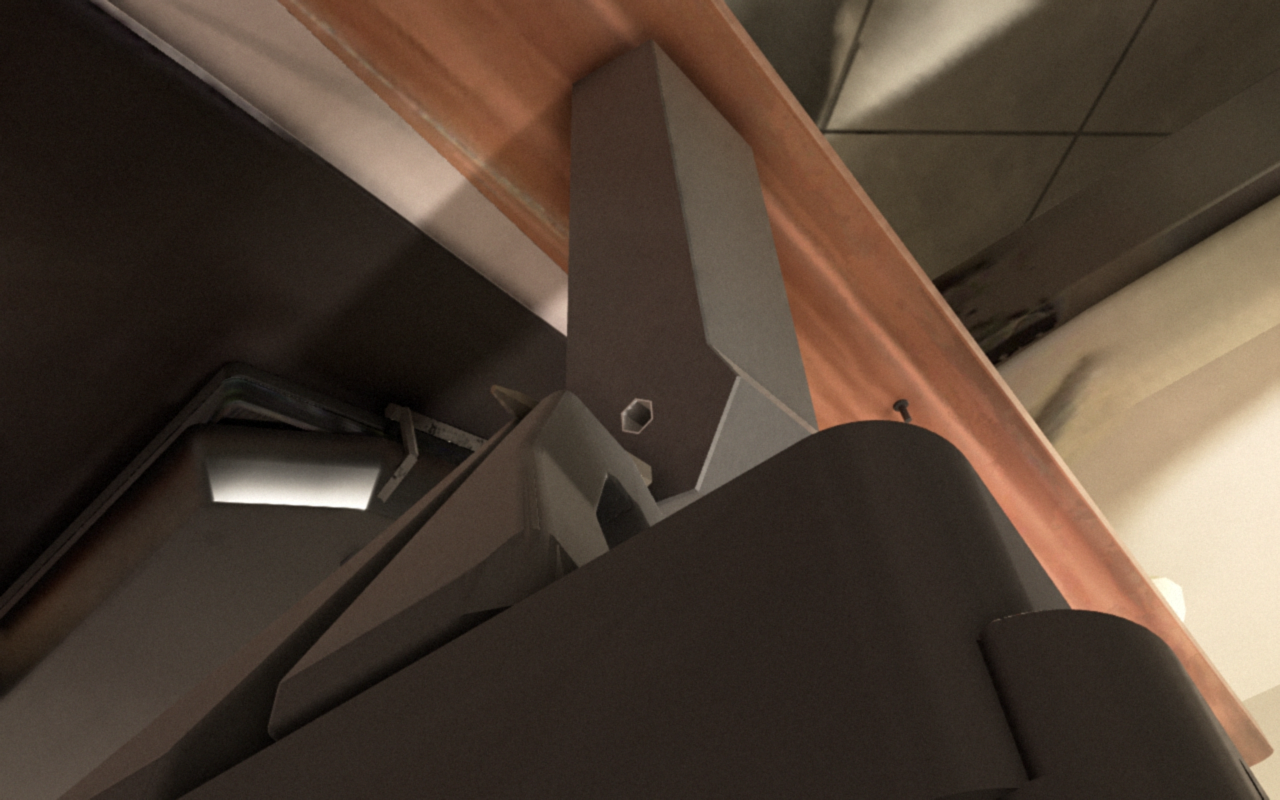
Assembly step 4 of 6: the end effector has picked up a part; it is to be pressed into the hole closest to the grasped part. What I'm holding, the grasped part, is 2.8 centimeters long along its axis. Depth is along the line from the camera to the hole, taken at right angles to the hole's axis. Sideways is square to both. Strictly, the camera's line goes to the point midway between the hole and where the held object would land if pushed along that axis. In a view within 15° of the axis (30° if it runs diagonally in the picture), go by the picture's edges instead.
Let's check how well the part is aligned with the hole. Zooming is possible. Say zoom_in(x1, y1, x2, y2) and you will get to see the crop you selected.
zoom_in(480, 370, 730, 620)
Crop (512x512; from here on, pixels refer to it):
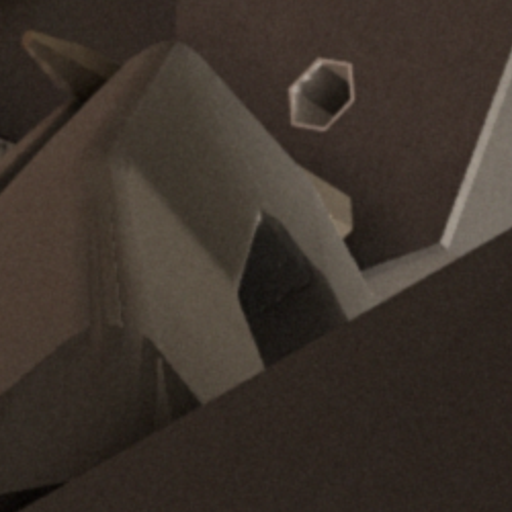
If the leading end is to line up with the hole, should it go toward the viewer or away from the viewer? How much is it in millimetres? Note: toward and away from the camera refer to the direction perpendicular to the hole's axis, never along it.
Away, 9 mm
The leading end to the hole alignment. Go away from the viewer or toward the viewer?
Away
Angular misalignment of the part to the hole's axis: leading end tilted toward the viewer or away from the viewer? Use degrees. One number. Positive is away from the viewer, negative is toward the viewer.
-4
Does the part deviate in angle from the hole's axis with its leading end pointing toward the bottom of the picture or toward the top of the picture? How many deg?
0°
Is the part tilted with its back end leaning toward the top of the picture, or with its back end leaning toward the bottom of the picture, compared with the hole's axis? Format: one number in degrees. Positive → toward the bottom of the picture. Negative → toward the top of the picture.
0
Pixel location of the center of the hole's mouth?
(321, 94)
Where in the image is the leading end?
(326, 223)
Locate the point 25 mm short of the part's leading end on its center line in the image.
(62, 59)
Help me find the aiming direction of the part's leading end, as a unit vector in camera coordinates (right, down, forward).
[0.60, 0.42, 0.68]
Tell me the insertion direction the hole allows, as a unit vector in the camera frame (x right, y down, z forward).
[0.56, 0.39, 0.73]
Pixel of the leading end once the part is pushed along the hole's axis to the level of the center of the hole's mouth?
(353, 239)
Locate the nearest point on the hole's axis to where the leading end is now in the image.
(295, 76)
